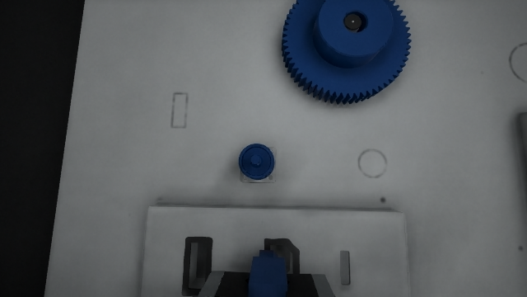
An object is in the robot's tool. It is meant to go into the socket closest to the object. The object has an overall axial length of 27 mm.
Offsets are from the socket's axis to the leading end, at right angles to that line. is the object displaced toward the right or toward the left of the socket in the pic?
toward the left
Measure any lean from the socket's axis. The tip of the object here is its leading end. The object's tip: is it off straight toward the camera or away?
Toward, by 7°.
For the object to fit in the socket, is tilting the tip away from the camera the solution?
Yes
